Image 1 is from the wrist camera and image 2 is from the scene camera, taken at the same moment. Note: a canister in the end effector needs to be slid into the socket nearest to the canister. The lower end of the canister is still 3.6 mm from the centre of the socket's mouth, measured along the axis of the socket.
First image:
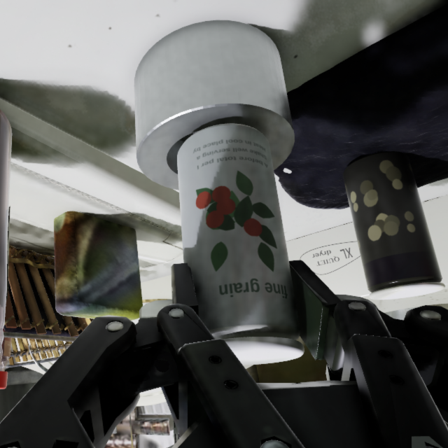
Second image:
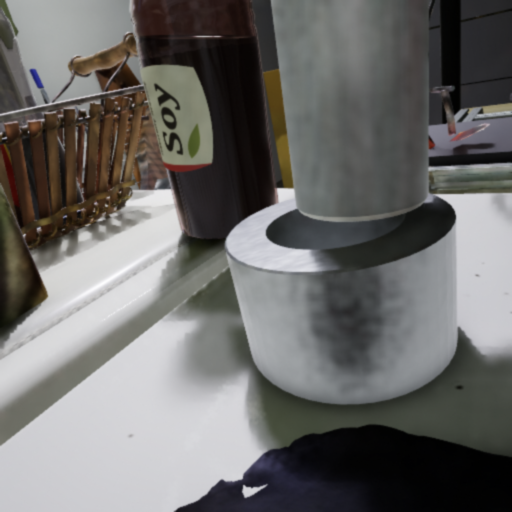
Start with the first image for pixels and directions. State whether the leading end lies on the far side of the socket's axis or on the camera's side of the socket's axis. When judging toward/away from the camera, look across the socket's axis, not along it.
camera's side
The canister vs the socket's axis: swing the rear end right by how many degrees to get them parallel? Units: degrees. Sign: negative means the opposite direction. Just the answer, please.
1
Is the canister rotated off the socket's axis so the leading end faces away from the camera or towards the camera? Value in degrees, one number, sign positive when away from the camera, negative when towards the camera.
3
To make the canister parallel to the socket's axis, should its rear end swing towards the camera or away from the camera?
away
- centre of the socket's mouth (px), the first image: (214, 156)
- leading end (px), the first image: (222, 151)
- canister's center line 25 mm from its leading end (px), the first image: (226, 199)
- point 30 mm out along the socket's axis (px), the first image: (220, 213)
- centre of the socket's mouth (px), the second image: (332, 220)
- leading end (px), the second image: (360, 204)
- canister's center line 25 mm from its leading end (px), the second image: (354, 126)
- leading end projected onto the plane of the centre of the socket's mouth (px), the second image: (361, 214)
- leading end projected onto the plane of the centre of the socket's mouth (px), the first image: (221, 144)
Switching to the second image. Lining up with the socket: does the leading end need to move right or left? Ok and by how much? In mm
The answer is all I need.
left, 10 mm
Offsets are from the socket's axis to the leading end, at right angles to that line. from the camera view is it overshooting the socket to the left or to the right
to the right
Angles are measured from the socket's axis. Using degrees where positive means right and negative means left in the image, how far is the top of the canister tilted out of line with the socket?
2°
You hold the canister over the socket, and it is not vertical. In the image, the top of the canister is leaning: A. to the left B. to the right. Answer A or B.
B
